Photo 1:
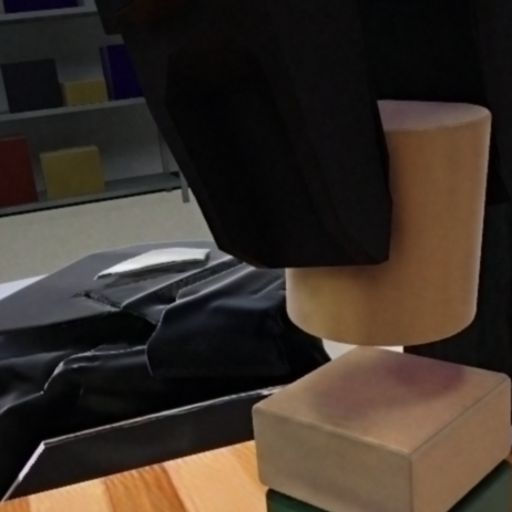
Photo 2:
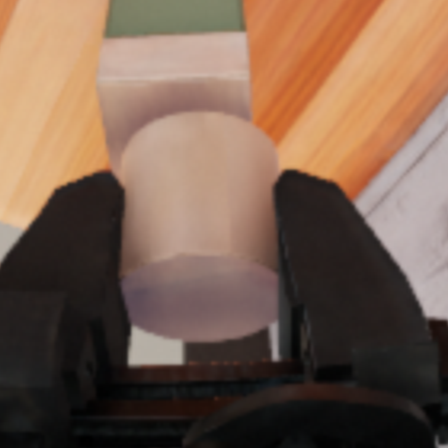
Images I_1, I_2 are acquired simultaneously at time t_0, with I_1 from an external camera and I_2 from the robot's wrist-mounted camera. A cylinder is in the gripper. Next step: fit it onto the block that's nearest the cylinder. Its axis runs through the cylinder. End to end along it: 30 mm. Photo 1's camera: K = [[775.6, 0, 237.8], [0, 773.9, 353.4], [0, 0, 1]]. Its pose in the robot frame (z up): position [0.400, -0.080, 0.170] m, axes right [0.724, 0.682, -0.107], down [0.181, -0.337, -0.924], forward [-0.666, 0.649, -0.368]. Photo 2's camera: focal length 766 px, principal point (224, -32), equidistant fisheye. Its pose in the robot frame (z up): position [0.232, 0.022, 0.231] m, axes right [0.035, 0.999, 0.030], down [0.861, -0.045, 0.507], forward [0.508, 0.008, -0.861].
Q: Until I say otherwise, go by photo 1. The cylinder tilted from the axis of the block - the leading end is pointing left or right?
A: Left

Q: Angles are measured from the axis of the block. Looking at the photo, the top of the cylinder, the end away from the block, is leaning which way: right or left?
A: right

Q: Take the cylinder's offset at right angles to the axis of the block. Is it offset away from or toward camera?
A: Away

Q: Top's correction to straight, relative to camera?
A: 2° away from the camera.
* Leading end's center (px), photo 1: (379, 310)
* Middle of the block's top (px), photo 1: (380, 388)
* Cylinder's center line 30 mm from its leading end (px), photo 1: (384, 112)
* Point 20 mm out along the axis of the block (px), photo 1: (375, 265)
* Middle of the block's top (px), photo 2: (177, 135)
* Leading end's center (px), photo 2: (200, 163)
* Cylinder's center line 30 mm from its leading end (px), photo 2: (202, 302)
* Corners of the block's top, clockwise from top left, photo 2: (93, 81), (251, 74), (253, 182), (112, 187)
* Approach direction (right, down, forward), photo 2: [-0.03, -0.51, 0.86]
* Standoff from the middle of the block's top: 0.0111 m
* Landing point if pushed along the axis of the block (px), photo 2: (200, 124)
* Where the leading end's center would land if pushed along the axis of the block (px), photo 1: (381, 374)
